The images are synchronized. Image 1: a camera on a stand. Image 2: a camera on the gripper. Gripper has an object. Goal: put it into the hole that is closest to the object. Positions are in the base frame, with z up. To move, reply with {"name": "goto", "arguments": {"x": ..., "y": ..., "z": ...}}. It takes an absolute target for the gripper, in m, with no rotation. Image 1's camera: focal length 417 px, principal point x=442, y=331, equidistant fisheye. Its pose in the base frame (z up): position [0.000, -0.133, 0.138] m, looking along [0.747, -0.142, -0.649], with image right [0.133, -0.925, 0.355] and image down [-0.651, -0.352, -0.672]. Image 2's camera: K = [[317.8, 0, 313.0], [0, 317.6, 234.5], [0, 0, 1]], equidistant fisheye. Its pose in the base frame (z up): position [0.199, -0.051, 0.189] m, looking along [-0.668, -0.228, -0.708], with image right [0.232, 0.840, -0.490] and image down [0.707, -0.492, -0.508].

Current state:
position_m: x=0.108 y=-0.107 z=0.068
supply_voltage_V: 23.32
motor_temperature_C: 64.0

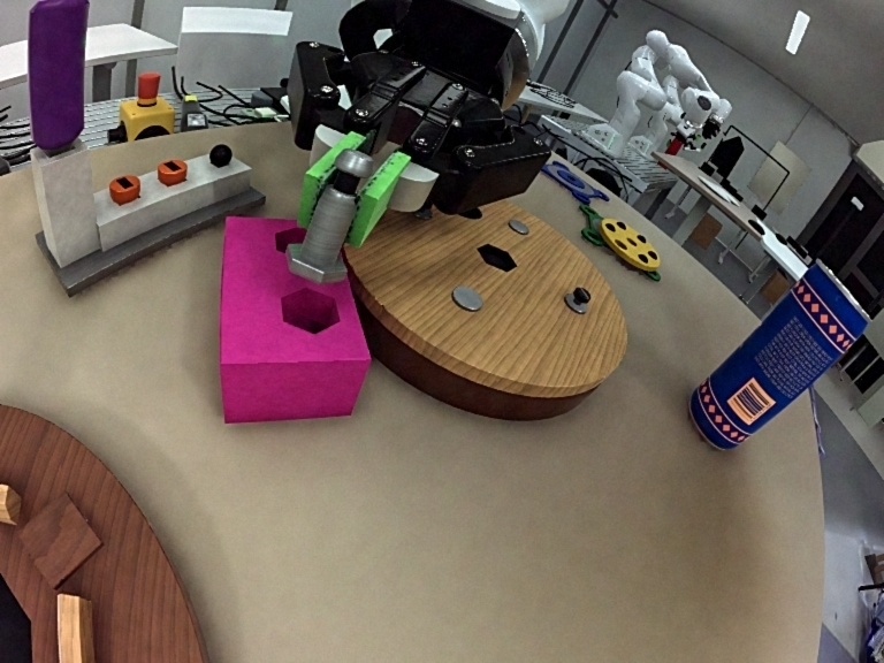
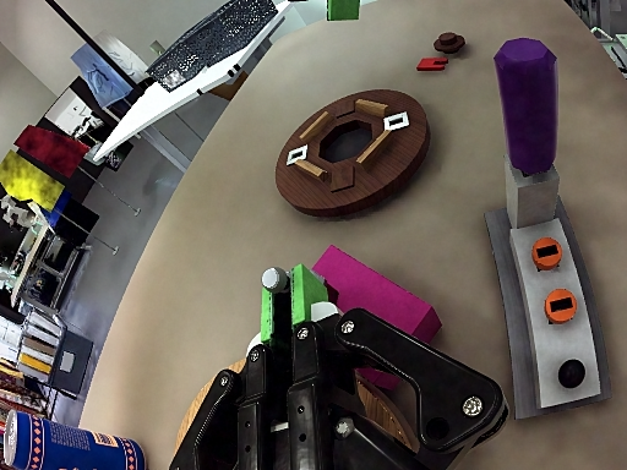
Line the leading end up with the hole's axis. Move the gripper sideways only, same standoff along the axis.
{"name": "goto", "arguments": {"x": 0.107, "y": -0.109, "z": 0.068}}
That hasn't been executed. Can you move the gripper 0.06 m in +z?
{"name": "goto", "arguments": {"x": 0.108, "y": -0.107, "z": 0.128}}
